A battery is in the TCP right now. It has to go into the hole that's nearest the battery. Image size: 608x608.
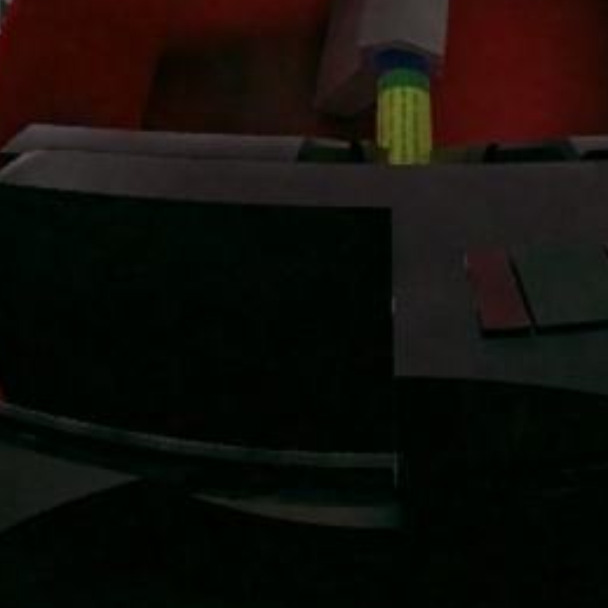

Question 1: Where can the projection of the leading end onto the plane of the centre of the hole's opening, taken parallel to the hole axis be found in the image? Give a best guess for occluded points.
x=404, y=67

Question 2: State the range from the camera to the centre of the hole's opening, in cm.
12.3 cm

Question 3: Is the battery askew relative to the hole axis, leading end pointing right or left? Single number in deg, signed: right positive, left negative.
-6.4

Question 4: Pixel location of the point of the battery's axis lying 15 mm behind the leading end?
x=404, y=144

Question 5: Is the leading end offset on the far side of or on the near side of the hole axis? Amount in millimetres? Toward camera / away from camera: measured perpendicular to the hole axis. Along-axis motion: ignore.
far side, 1.6 mm

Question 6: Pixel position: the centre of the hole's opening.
x=400, y=63

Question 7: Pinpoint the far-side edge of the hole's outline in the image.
x=399, y=75

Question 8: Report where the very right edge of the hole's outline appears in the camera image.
x=428, y=66

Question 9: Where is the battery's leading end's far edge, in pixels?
x=402, y=89

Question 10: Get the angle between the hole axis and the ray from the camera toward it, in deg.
61.4 degrees

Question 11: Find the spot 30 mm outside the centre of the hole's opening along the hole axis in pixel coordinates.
x=383, y=206

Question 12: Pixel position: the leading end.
x=403, y=76

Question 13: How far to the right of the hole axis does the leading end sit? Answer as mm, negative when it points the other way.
0.9

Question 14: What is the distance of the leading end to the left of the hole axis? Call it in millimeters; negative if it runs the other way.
-0.9

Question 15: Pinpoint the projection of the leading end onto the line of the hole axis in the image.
x=399, y=72

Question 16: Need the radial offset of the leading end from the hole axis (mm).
1.8 mm
